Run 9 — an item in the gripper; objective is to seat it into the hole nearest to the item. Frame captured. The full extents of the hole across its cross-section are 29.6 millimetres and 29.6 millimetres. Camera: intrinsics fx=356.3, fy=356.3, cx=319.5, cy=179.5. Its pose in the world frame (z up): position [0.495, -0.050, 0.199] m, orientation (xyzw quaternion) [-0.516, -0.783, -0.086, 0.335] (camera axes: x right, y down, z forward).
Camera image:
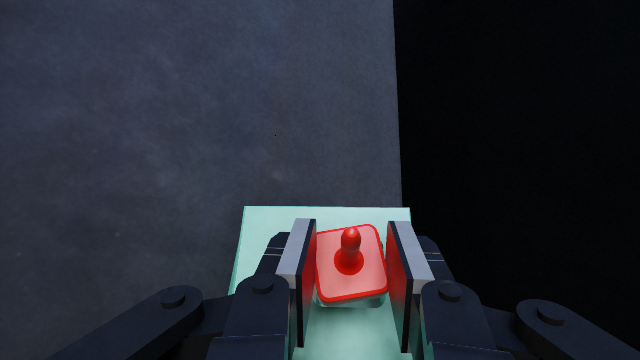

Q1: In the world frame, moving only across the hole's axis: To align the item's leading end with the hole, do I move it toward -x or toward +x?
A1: -x

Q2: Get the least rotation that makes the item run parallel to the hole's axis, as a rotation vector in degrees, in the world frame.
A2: [0, 1, 1]

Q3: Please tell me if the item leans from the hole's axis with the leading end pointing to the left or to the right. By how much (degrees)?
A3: Left, 1 degree

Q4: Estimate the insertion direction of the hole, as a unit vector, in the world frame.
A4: [0.00, 0.68, -0.74]

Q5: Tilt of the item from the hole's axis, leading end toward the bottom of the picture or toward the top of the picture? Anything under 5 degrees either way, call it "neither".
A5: neither

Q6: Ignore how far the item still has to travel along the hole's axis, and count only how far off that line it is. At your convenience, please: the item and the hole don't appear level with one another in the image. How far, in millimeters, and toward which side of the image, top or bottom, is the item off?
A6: Toward the bottom, 3.0 mm

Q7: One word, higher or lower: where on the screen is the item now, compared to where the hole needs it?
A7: lower

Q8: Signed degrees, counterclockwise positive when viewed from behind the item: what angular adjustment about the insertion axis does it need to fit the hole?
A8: -11

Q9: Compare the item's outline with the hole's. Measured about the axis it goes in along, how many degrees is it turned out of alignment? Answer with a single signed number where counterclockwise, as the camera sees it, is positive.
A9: +11 degrees

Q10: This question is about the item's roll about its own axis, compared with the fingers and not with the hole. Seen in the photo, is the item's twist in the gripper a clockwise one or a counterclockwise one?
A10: It's a counterclockwise twist.

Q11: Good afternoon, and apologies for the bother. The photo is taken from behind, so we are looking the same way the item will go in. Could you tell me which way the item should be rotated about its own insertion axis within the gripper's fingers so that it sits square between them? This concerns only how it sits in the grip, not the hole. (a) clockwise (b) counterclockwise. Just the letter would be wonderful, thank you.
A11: a
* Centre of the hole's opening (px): (348, 270)
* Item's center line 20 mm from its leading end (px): (349, 249)
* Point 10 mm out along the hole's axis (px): (349, 263)
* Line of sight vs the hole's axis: 13 degrees

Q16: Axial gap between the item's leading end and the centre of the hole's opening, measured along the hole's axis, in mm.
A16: Can't tell exactly from nearly end-on: probably 5 to 22 mm. A side view would settle it.
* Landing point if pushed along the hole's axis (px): (347, 277)
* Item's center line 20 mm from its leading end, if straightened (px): (349, 250)
